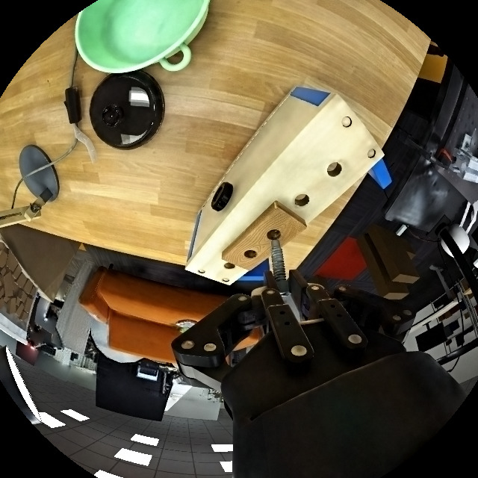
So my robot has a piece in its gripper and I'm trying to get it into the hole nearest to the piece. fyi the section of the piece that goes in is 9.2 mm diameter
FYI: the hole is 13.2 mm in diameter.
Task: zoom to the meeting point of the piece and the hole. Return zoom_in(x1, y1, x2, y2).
zoom_in(220, 190, 320, 290)
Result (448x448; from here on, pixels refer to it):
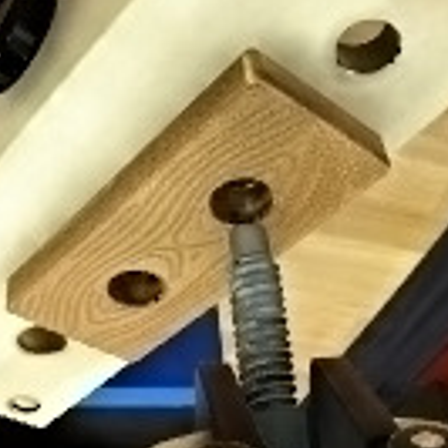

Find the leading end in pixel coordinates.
[247, 231]

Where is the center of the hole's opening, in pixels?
[241, 201]

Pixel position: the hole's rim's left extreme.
[210, 206]

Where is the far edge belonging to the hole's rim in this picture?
[244, 222]

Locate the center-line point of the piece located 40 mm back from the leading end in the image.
[270, 410]

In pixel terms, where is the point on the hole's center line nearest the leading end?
[242, 210]

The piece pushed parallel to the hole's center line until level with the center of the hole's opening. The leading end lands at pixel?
[246, 222]

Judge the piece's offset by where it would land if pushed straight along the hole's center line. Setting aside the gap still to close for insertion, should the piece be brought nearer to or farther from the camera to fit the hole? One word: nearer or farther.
nearer

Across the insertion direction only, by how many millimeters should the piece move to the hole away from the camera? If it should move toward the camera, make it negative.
-6.7 mm

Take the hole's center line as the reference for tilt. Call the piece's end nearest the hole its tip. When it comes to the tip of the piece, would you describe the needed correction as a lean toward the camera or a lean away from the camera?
Away

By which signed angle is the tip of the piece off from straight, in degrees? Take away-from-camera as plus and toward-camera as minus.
-13°
